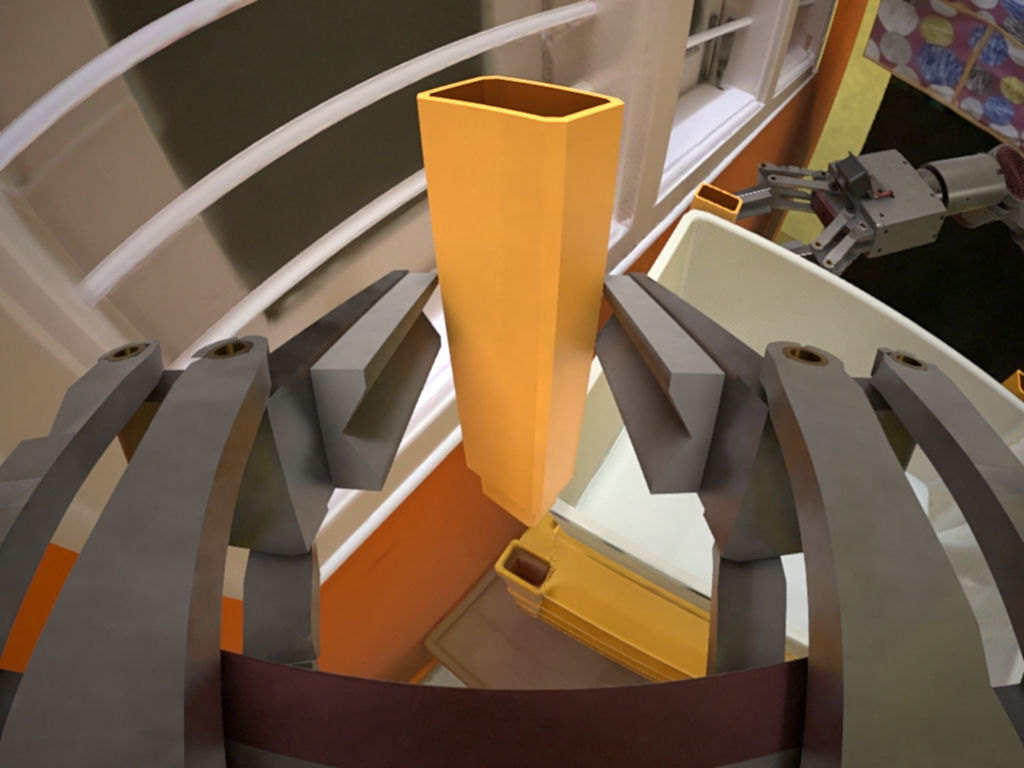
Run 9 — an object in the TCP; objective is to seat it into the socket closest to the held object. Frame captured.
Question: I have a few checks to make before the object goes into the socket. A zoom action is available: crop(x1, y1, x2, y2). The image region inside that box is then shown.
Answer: crop(290, 290, 710, 710)
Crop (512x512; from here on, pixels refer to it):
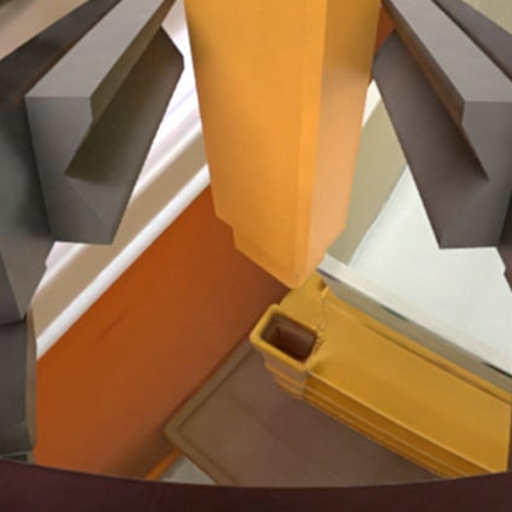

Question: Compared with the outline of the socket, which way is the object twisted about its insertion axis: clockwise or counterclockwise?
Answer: It's twisted clockwise.

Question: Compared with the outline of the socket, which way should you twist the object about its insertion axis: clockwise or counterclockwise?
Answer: Twist it counterclockwise.

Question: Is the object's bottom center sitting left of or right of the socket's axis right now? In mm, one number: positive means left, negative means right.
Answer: 0.2

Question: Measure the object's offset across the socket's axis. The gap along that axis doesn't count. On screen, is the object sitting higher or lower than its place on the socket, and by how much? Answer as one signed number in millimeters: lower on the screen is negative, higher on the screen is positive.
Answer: +7.4 mm

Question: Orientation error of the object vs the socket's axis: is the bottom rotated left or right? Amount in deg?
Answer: Left, 2°

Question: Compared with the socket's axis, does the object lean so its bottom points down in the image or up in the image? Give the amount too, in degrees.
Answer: Down, 12°

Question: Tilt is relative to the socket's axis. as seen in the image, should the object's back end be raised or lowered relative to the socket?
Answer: it should be lowered.
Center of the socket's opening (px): (287, 337)
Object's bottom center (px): (278, 250)
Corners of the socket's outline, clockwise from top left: (274, 312), (316, 337), (299, 363), (257, 337)
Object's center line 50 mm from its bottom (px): (278, 152)
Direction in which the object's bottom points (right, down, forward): [0.01, 0.67, 0.75]
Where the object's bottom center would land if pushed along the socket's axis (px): (286, 324)
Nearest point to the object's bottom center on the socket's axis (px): (279, 272)
